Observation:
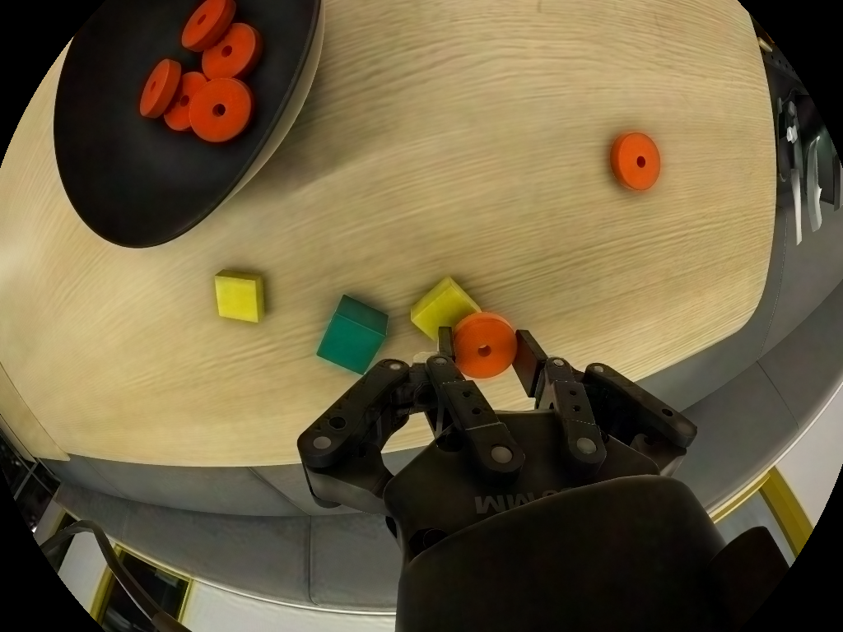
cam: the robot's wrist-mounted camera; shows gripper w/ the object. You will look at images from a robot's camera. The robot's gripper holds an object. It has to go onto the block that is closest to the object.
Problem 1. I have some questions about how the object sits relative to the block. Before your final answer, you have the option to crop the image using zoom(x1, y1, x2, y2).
zoom(370, 230, 580, 440)
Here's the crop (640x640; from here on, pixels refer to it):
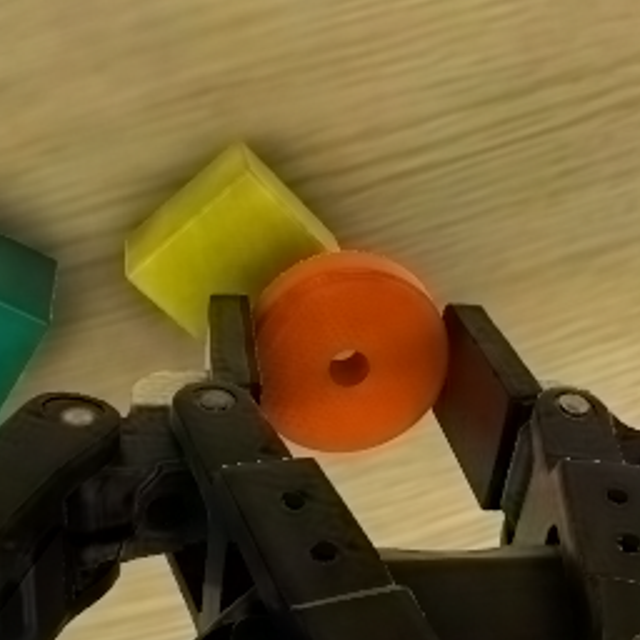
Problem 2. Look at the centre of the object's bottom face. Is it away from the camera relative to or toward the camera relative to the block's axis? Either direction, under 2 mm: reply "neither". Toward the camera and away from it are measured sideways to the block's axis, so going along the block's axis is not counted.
away
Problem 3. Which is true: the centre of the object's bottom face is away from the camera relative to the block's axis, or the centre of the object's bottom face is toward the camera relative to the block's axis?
away
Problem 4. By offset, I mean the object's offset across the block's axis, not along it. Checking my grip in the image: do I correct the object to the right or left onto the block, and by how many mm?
Left, 14.9 mm
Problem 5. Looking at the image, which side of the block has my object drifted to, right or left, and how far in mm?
Right, 14.9 mm
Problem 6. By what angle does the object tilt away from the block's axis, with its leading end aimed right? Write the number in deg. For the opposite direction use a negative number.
0
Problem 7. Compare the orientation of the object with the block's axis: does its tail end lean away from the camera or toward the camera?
toward
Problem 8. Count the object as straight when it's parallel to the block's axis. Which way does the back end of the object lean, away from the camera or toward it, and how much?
Toward the camera, 7 degrees.
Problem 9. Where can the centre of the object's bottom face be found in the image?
(341, 342)
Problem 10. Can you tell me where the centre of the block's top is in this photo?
(239, 276)
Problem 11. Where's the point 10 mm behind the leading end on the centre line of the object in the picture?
(350, 367)
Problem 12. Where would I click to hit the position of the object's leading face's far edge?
(361, 422)
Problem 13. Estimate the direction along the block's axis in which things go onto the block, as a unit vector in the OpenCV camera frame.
[-0.03, -0.48, 0.88]
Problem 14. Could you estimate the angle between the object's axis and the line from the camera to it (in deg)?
28 degrees
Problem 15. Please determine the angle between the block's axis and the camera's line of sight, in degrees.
30 degrees
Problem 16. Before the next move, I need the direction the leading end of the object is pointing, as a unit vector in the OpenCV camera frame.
[0.01, -0.37, 0.93]
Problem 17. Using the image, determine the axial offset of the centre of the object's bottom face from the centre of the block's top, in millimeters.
11.6 mm
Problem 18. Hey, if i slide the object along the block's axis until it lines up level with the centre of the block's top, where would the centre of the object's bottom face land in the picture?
(329, 309)
